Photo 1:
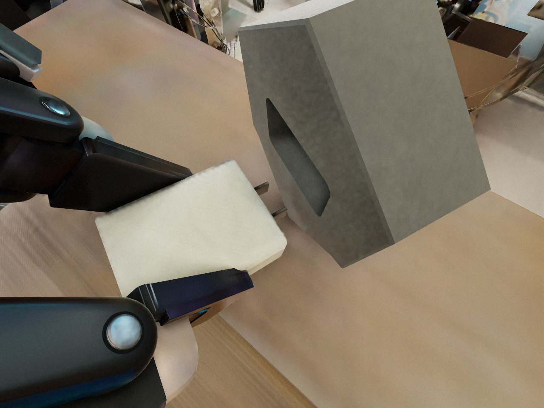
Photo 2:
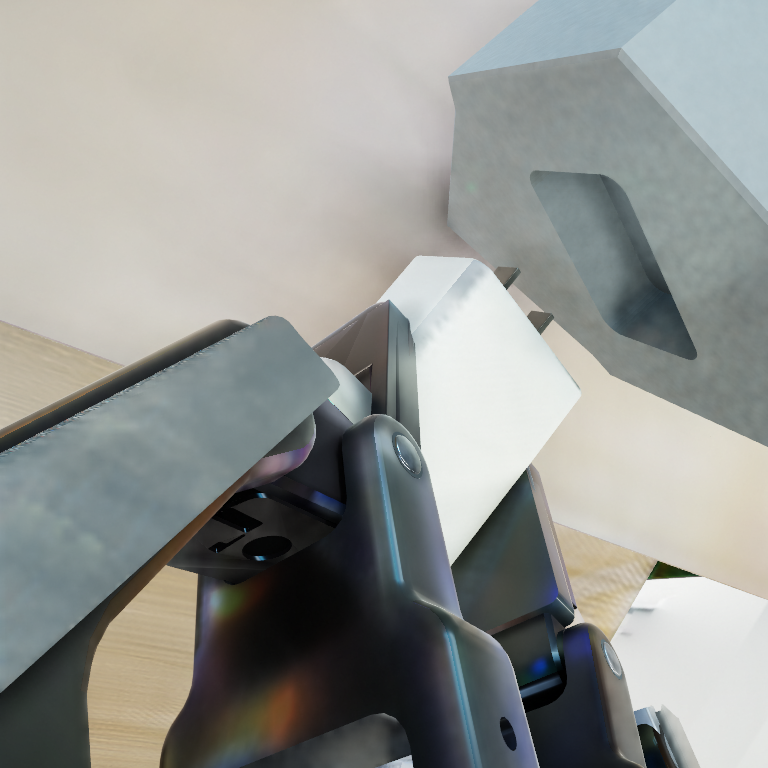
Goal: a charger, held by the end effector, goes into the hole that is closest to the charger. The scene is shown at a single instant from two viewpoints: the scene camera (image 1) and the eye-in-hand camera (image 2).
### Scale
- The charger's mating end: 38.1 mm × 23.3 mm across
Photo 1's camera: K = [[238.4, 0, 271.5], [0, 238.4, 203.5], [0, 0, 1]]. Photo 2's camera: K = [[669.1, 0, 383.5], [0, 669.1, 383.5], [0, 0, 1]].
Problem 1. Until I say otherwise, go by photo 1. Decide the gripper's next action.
Tilt the charger's tail end 11° away from the viewer, pivoting on its leading end. Move the charger 9.8 mm toward the top of the picture and 14.6 mm toward the viewer. Then guide it straight in.
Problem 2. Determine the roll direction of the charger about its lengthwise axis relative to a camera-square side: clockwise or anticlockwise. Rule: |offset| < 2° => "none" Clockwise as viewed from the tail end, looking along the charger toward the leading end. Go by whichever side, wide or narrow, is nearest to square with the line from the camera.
Anticlockwise
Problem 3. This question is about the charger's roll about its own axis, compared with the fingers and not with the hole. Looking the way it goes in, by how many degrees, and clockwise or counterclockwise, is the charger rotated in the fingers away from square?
It's rotated 2° clockwise away from square.
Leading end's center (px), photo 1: (276, 198)
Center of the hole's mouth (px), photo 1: (293, 159)
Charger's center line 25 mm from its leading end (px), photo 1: (218, 228)
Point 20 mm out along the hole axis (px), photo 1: (239, 185)
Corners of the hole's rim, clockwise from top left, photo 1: (265, 92), (332, 191), (319, 219), (269, 139)
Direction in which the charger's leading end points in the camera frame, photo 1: [0.84, -0.45, 0.31]
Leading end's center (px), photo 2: (526, 291)
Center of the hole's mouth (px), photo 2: (612, 266)
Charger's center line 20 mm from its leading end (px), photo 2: (465, 369)
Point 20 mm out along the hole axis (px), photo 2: (527, 342)
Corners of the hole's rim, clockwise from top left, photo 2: (522, 168), (618, 175), (703, 365), (608, 330)
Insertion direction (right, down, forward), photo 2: [0.75, -0.66, 0.08]
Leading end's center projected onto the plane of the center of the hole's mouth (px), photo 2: (558, 263)
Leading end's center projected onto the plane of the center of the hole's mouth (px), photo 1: (295, 189)
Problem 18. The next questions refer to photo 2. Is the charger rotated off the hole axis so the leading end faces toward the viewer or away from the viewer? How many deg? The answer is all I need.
5° away
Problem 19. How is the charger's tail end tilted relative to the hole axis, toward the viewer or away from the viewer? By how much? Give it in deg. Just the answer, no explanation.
5° toward
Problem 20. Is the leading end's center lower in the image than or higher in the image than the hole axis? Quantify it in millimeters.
7.0 mm higher
